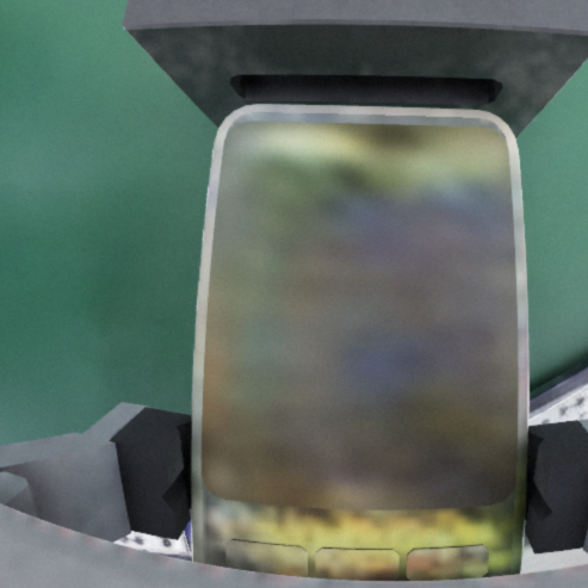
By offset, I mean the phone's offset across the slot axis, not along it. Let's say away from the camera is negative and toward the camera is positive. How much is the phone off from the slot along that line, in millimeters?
+11 mm
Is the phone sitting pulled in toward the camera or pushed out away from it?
Pulled in toward the camera, 11 mm.
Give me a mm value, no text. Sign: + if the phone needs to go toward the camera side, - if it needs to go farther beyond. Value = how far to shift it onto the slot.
-11
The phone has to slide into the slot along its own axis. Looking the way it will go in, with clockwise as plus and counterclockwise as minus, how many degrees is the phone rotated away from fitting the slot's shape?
+1.6°
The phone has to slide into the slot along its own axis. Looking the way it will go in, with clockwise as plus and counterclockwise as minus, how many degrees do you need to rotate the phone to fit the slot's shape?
-1.6°
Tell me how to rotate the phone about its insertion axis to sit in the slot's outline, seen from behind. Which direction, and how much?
Counterclockwise, 1.6 degrees
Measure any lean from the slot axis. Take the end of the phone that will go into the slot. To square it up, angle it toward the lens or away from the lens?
Toward the lens
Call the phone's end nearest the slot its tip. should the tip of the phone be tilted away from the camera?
no
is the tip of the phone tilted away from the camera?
yes
